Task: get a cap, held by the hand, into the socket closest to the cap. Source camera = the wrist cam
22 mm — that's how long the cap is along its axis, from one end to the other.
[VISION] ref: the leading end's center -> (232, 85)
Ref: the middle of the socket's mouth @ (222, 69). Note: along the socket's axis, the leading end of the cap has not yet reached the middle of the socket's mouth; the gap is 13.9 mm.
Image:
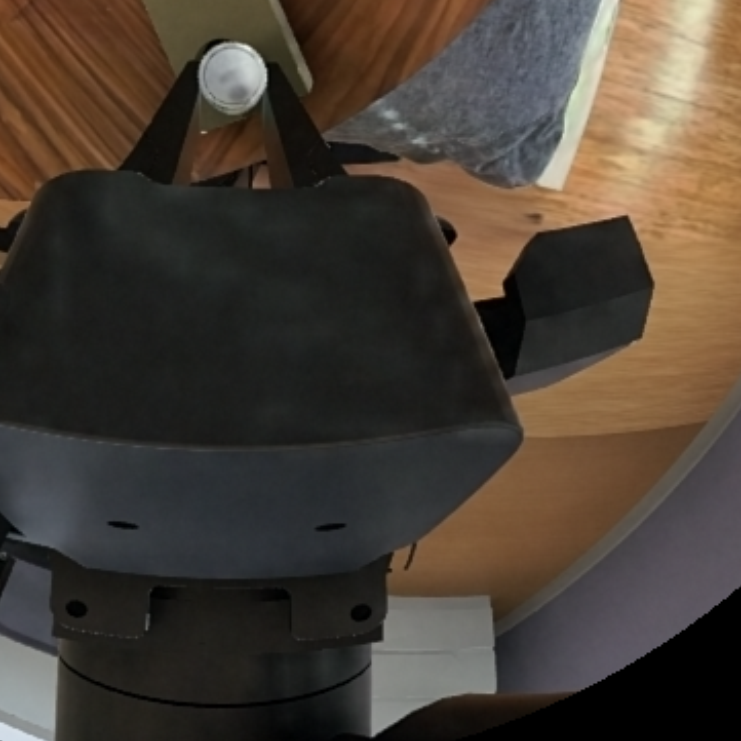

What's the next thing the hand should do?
Swing the cap's rear end 11.6 degrees to the left and 20.3 degrees toward the bottom of the picture, pivoting on its leading end. Shift the cap 6.4 mm to the left and 1.8 mm toward the top of the picture. Then slide it straight in.
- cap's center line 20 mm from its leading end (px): (233, 77)
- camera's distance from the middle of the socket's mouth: 18.9 cm
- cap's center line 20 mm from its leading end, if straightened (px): (218, 101)
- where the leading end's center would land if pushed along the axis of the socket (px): (241, 75)
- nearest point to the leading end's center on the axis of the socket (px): (212, 78)
